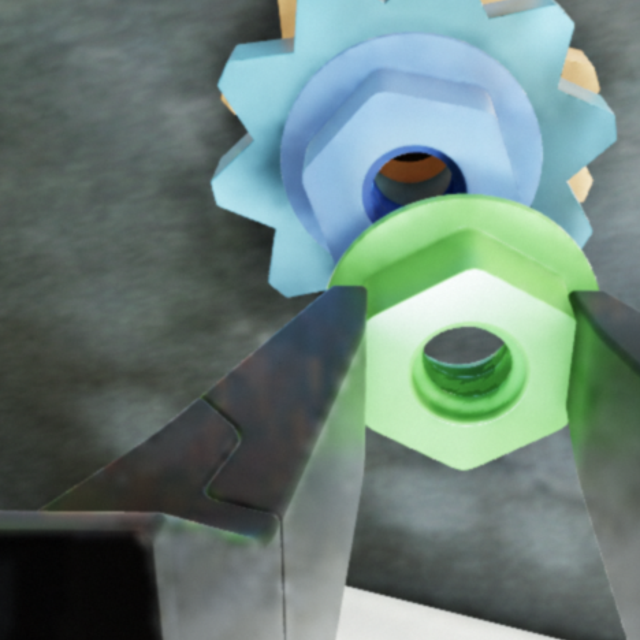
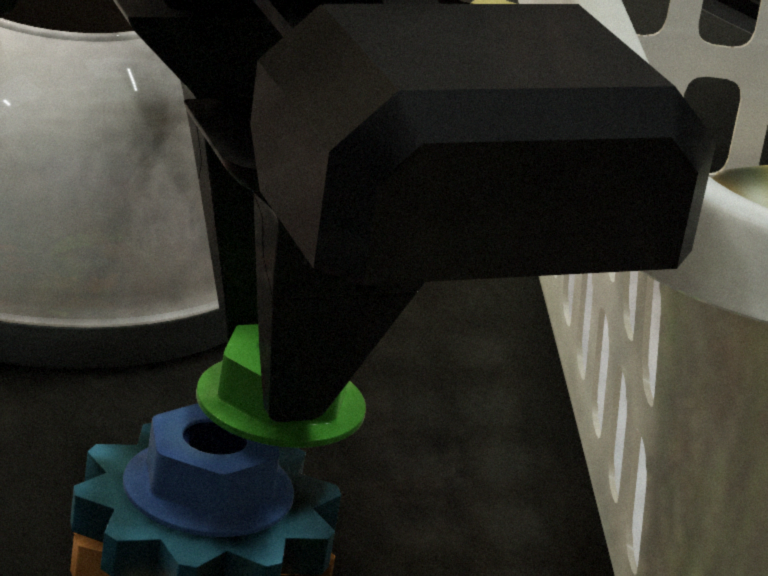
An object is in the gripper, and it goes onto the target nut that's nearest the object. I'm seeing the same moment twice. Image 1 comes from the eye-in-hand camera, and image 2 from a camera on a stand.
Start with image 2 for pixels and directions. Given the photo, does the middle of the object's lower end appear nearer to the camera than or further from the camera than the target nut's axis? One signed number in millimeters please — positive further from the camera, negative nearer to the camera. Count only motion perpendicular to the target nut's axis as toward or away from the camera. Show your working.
Image 2: leading end at (280, 404), target nut at (215, 436)
Image 1: leading end at (460, 319), target nut at (414, 196)
Let g be the gap along the axis, d the offset away from image 2's camera, and s the offset to the right in image 2
s ≈ 11.9 mm
In image 2 it looks 8.0 mm out along the axis: 0.86 g + 0.52 d - 0.01 s = 8.0
In image 1 it looks 4.4 mm across the axis (right is positive): 0.89 d - 0.46 s = 4.4
Solving: g = 2.7 mm, d = 11.1 mm
Final answer: 11.1
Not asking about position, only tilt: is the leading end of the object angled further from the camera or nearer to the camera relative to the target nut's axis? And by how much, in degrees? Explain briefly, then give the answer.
Leading end at (280, 404)
10 mm back along its center line: (287, 360)
If it were straight, that would be at (287, 360)
The difference has a component of 0.1 px further from the camera
At about 2.44 px/mm, that's 0.1 / 2.44 = 0.0 mm
Its tail end leans asin(0.0 / 10) = 0° that way
Final answer: 0°
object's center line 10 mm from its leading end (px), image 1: (467, 364)
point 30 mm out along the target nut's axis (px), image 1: (425, 326)
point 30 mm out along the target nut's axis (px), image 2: (233, 301)
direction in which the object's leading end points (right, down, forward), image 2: [-0.16, 0.88, 0.44]
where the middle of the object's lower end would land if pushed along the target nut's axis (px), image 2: (278, 415)
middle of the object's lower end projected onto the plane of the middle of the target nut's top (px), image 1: (458, 308)
